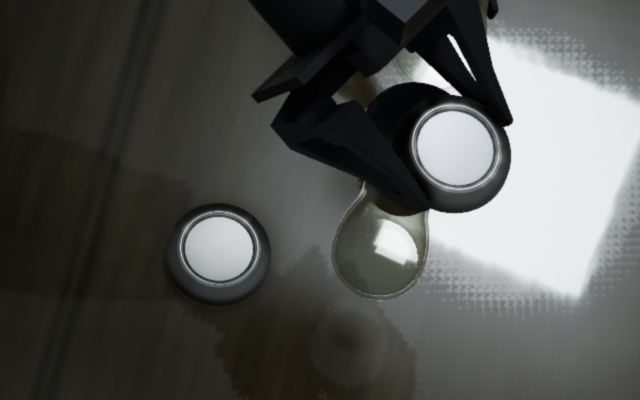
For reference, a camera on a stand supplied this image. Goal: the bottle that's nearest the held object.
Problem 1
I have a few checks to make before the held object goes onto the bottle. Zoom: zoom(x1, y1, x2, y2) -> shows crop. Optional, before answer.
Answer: zoom(250, 0, 570, 320)
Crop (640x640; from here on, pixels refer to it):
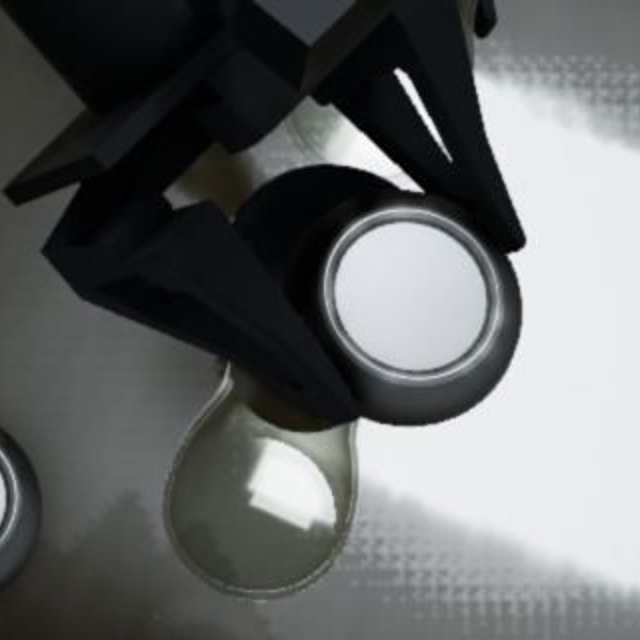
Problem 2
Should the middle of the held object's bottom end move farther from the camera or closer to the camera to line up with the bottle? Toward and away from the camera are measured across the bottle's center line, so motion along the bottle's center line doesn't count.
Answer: Farther
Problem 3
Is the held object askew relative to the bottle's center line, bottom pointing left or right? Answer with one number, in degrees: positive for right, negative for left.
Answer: -7
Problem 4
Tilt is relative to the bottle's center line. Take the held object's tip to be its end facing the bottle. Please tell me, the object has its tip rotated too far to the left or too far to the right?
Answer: Too far to the left.
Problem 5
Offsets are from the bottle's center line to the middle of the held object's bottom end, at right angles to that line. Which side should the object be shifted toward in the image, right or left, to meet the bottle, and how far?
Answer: Left, 20.2 mm
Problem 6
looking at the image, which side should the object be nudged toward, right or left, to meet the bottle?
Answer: left
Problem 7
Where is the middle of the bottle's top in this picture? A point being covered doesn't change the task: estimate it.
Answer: (334, 265)
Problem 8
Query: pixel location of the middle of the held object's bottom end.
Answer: (400, 310)
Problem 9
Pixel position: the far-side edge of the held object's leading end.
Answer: (436, 204)
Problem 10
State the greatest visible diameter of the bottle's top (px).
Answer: 227 px
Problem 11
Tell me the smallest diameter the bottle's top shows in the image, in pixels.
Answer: 205 px
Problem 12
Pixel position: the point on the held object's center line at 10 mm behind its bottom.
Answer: (409, 298)
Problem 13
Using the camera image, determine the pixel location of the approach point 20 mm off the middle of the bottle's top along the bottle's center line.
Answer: (343, 235)
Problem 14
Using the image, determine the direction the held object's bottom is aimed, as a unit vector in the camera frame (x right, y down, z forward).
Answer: [-0.18, 0.29, 0.94]
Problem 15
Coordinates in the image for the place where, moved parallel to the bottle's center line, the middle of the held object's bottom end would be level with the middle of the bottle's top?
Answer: (397, 319)
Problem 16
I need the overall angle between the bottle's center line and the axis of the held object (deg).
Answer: 7°
